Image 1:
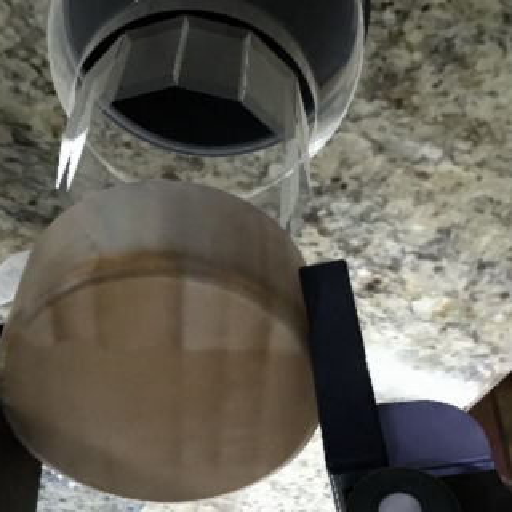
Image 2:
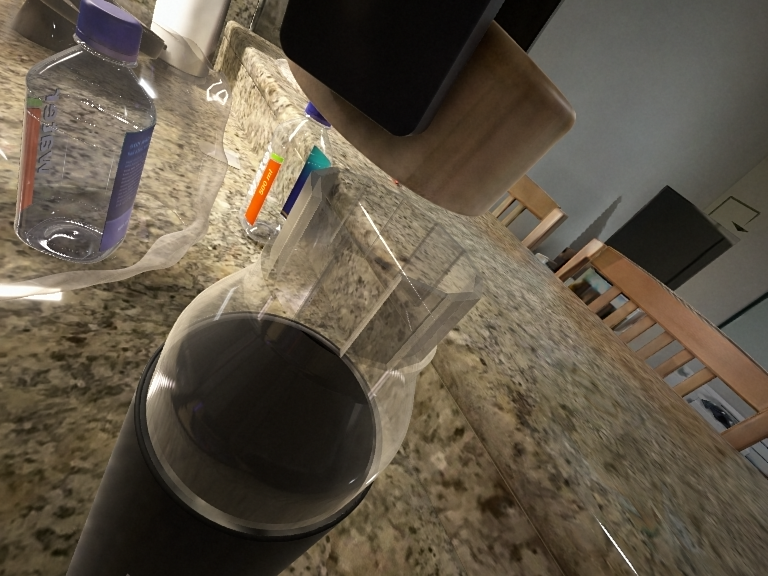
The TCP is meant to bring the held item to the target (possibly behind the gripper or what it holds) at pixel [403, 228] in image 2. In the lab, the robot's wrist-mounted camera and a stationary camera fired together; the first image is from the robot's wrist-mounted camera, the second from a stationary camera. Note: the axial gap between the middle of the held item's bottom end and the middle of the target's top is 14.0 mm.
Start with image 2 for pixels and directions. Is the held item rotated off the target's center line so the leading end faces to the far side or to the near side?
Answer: Far side
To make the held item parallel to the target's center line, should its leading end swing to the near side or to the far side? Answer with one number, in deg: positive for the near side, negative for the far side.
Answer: 6
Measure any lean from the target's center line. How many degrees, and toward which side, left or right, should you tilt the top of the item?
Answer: 5 degrees, left
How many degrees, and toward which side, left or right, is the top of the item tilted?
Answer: 5 degrees, right
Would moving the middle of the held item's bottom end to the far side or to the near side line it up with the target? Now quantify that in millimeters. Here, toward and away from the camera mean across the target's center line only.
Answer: 7 mm to the near side
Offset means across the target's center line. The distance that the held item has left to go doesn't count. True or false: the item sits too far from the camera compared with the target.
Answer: True
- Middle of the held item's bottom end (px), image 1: x=167, y=307
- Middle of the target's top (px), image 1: x=181, y=192
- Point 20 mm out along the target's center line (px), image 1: x=168, y=270
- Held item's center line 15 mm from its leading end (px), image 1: x=162, y=366
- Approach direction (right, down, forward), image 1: [0.10, -0.71, 0.70]
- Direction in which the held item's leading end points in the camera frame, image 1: [0.04, -0.62, 0.78]
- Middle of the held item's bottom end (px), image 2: x=397, y=131
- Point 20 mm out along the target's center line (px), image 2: x=463, y=143
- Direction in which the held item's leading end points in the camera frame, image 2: [-0.58, 0.61, 0.54]
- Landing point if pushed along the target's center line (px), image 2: x=362, y=188
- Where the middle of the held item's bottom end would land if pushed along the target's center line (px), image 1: x=175, y=254
